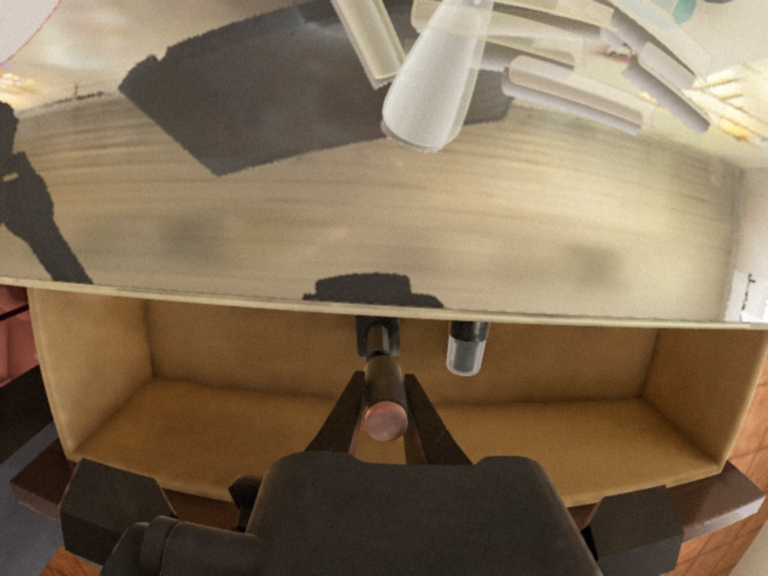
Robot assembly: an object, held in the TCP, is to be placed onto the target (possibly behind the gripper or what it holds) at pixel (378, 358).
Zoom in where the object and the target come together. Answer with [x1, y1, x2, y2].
[350, 330, 470, 450]
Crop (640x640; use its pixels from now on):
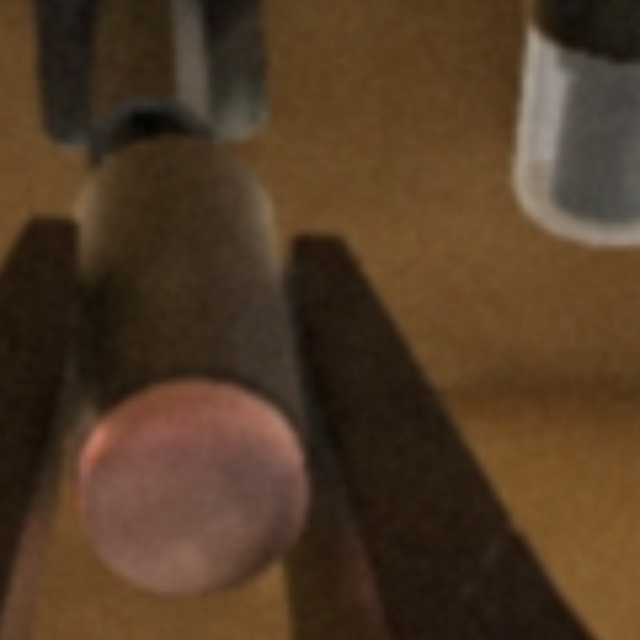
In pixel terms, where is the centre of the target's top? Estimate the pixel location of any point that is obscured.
[150, 154]
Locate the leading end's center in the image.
[172, 226]
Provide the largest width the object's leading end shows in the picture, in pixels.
197 px
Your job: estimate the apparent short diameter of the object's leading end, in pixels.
178 px
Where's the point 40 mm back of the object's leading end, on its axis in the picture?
[190, 455]
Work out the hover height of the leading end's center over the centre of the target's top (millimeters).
24.5 mm
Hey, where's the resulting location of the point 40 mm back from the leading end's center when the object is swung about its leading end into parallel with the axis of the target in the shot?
[183, 467]
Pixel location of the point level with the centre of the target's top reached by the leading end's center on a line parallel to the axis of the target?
[168, 119]
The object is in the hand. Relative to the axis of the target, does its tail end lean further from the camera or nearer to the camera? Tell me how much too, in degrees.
Nearer, 1°
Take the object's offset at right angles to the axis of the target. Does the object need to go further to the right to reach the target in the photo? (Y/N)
N
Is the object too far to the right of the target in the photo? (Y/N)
Y
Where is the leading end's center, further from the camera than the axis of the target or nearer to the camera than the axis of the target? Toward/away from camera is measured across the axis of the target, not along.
Nearer
